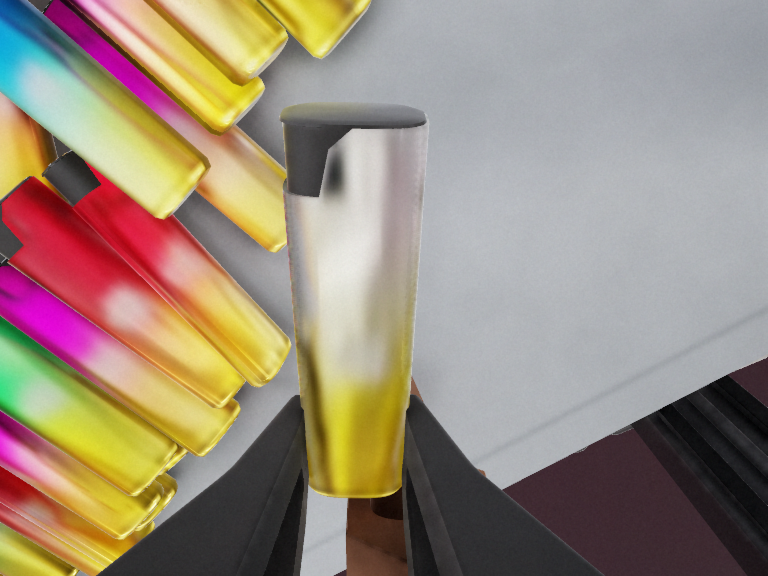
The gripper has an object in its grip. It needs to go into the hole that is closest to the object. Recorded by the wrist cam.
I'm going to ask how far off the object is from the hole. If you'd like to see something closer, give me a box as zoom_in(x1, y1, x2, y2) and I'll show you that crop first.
zoom_in(90, 106, 560, 576)
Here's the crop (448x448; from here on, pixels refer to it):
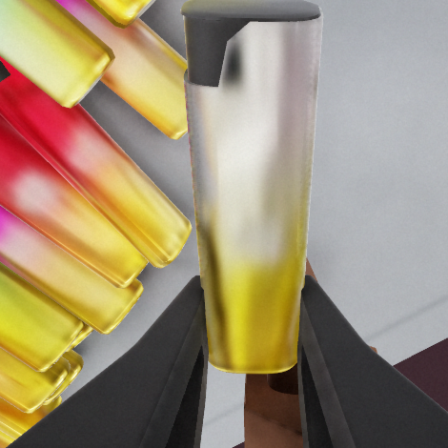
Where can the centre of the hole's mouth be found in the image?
(315, 375)
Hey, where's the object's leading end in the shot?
(253, 357)
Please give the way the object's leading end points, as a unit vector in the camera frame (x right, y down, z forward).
[-0.02, 0.83, 0.56]
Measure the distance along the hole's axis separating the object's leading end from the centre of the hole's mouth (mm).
5.5 mm
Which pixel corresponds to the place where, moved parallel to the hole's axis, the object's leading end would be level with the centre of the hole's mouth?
(253, 376)
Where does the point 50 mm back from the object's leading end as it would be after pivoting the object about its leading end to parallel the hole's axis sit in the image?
(251, 153)
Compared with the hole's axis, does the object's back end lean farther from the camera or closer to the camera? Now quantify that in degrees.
closer, 12 degrees
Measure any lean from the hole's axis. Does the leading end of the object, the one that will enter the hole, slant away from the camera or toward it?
away
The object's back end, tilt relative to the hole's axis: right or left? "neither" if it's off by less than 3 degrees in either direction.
neither
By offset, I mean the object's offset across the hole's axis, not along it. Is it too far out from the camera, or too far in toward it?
Too far in toward the camera, 0.7 mm.
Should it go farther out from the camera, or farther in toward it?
Farther out from the camera, 0.7 mm.
